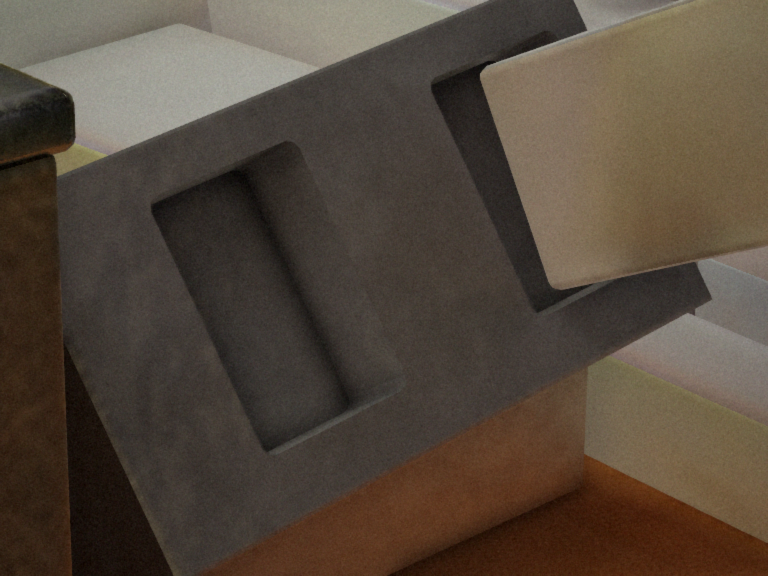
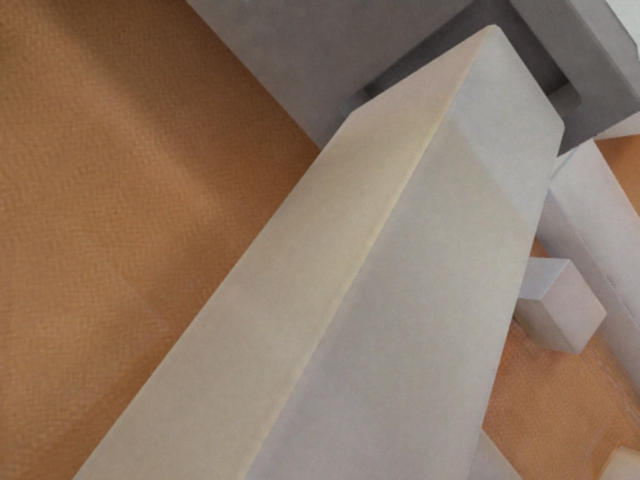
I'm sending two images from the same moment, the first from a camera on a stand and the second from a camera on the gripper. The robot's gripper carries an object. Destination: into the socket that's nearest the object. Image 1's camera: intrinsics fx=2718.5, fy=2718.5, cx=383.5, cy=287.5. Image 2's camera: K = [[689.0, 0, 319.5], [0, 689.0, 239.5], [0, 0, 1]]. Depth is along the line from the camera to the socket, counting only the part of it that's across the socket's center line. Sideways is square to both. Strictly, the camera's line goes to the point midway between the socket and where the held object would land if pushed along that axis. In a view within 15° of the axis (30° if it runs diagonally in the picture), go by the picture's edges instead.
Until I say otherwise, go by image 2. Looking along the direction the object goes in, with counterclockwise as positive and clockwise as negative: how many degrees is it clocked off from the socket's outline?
-3°
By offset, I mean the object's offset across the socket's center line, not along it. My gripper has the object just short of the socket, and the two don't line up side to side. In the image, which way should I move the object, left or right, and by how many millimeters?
Left, 1 mm
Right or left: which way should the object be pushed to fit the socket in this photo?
It should be pushed to the left.
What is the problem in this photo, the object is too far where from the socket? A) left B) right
B
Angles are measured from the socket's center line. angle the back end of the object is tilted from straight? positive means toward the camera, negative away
-4°
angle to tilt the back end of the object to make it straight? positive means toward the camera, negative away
+4°
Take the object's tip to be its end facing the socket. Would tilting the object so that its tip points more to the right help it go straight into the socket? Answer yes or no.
no
